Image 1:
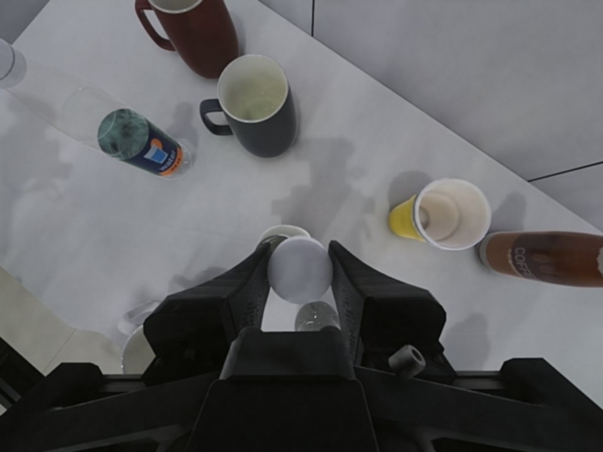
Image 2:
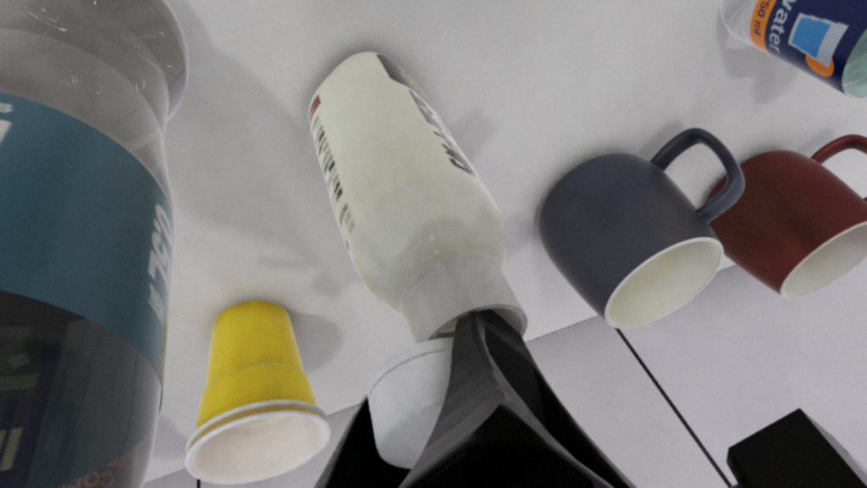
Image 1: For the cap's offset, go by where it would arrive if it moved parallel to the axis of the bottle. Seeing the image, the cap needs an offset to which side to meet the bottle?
The left
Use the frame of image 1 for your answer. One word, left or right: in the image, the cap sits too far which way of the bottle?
right
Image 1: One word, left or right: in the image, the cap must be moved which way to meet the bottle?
left
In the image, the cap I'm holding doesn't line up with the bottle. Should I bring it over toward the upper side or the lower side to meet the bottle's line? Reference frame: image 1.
upper
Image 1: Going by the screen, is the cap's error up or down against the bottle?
The error is down on the screen.
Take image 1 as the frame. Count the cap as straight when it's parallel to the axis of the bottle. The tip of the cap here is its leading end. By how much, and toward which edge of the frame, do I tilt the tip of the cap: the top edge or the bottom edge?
6° toward the bottom edge
